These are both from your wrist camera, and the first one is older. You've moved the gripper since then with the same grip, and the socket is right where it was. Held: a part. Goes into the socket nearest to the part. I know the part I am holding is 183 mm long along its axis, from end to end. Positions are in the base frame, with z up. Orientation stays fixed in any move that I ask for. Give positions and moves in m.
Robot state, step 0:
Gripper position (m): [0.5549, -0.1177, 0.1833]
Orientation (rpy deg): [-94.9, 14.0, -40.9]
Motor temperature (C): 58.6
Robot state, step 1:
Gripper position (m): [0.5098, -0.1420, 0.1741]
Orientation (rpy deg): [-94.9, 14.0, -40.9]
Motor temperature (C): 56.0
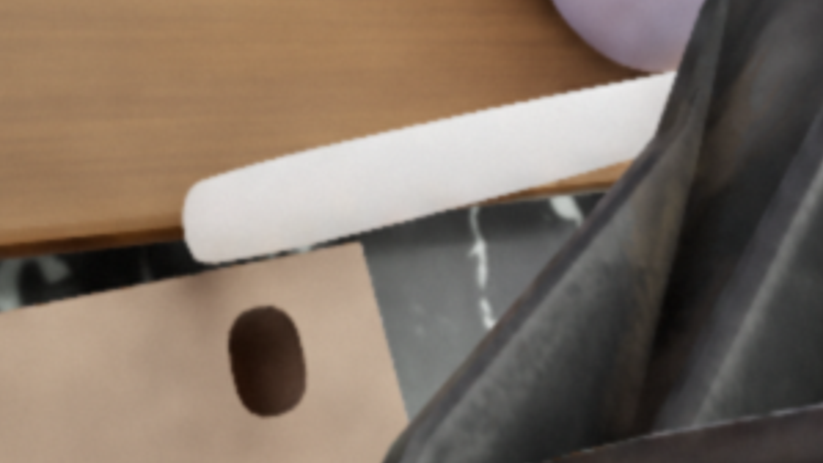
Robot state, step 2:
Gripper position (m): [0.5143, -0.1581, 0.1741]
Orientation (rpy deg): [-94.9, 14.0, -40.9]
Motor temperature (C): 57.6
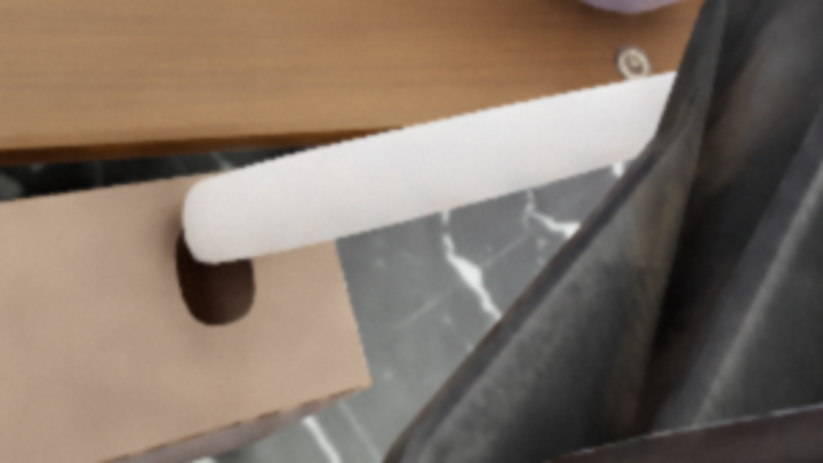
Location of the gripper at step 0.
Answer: [0.5549, -0.1177, 0.1833]
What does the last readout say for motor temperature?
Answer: 57.6 C
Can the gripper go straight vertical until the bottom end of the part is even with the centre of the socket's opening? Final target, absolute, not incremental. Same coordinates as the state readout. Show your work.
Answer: Now at [0.5143, -0.1581, 0.1741]
Move by [0.0000, 0.0000, -0.0016]
x: 0.5143 + 0.0000 = 0.5143
y: -0.1581 + 0.0000 = -0.1581
z: 0.1741 - 0.0016 = 0.1725
Answer: [0.5143, -0.1581, 0.1725]
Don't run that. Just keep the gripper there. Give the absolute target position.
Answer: [0.5143, -0.1581, 0.1741]
